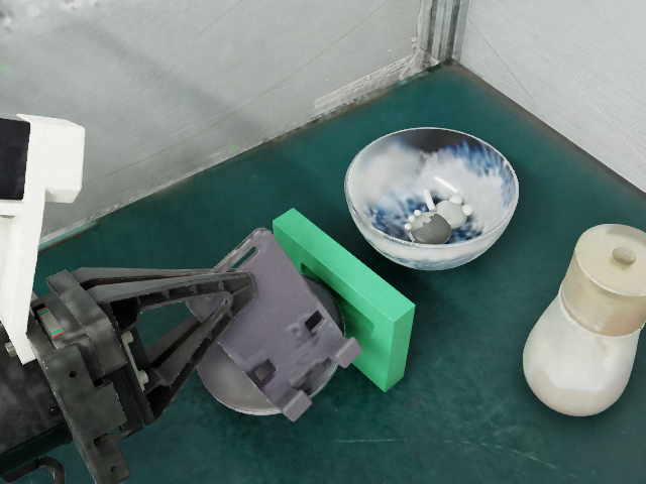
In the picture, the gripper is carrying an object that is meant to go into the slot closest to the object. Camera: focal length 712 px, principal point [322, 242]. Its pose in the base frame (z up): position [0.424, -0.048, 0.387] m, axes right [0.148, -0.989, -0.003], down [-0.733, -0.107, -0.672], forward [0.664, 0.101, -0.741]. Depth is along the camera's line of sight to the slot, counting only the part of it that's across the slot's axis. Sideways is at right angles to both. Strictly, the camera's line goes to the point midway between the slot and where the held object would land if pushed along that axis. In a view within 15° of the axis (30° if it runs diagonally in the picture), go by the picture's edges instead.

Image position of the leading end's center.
[323, 287]
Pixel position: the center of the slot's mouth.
[336, 296]
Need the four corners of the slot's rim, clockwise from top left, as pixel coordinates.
[300, 261], [374, 323], [373, 333], [301, 271]
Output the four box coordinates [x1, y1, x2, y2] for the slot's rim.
[300, 261, 374, 333]
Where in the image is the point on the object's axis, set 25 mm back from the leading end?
[293, 316]
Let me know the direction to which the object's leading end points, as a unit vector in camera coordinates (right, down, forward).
[0.69, -0.67, 0.27]
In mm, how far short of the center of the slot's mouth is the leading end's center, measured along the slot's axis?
3.3 mm
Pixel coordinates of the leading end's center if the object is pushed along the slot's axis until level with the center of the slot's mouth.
[327, 284]
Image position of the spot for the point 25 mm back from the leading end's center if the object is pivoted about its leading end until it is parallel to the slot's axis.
[291, 310]
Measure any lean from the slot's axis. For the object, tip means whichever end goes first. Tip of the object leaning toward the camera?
Yes
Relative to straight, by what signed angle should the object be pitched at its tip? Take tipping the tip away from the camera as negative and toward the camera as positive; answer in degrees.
-11.9°
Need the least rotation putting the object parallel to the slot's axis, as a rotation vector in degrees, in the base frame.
[9, 11, -1]
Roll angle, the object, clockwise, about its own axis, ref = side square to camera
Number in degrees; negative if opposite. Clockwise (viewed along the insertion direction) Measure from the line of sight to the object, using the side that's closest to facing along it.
-26.3
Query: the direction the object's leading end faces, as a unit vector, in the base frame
[0.77, -0.59, 0.25]
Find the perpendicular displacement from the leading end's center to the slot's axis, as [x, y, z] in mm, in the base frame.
[-4.6, -5.8, -5.0]
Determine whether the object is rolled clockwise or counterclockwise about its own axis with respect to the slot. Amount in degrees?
0.7° clockwise
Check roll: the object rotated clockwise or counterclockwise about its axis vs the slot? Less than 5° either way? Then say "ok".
ok
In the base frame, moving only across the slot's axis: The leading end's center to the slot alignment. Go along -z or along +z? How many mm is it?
5.0 mm -z
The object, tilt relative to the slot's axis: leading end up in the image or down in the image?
Up
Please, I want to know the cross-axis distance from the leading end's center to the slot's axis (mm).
9.0
